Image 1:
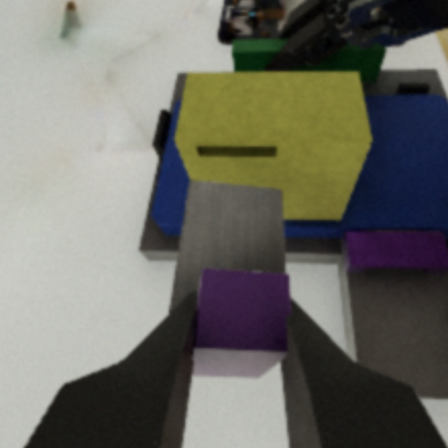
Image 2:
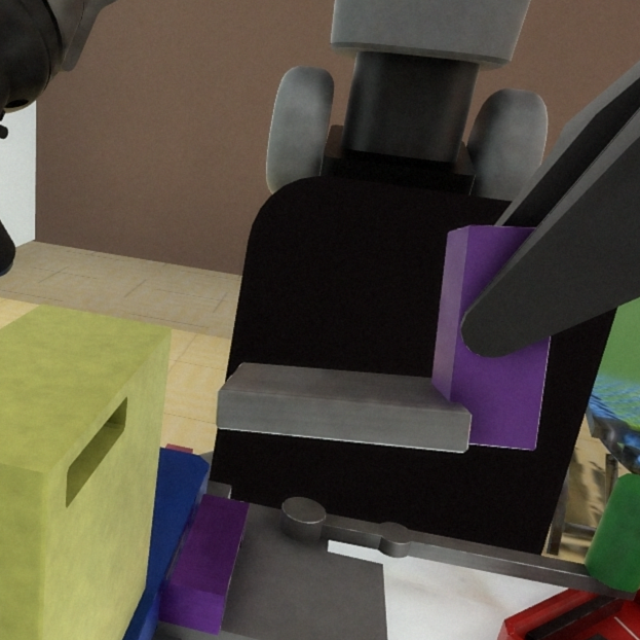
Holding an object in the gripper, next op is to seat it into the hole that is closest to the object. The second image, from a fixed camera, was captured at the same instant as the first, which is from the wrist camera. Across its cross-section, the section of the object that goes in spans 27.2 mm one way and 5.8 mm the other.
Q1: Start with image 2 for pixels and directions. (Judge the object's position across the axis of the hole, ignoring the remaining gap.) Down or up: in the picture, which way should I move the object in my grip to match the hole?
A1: down
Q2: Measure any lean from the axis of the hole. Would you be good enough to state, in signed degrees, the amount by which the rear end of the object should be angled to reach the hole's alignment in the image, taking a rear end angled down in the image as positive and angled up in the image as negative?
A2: +6°
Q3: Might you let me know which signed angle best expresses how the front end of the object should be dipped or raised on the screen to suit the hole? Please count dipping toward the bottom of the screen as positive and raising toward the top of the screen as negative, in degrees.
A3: -6°
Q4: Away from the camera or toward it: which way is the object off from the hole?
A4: toward
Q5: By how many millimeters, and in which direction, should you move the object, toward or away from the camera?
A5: 4.5 mm away from the camera
